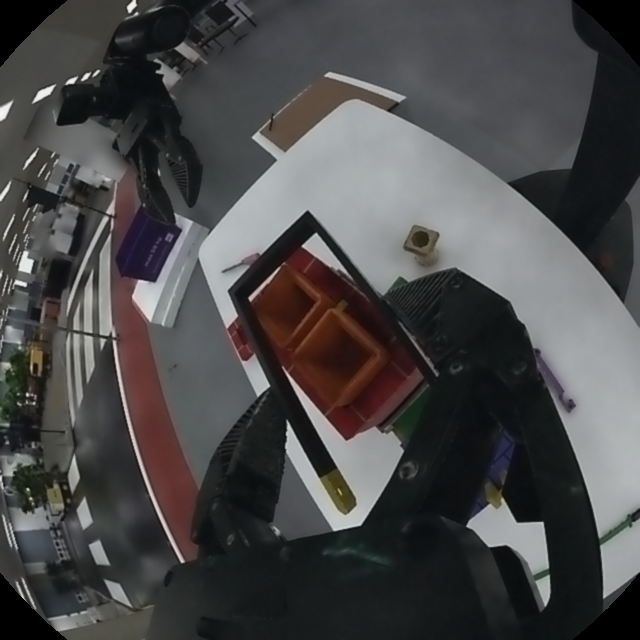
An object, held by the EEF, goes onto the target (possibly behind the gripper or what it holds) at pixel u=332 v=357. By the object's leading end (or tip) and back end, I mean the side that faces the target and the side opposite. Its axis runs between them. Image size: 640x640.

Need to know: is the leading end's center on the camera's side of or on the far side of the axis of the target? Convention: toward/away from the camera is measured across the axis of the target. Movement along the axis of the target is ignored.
Camera's side

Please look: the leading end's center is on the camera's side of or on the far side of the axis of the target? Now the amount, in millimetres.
Camera's side, 2.9 mm

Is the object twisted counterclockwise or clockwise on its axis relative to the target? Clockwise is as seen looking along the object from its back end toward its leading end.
Clockwise
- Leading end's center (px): [335, 353]
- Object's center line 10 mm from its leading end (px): [327, 352]
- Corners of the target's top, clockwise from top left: [331, 304], [385, 353], [332, 411], [287, 359]
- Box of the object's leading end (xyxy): [241, 220, 479, 506]
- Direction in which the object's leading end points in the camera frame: [0.49, 0.18, 0.86]
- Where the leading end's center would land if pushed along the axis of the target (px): [337, 354]
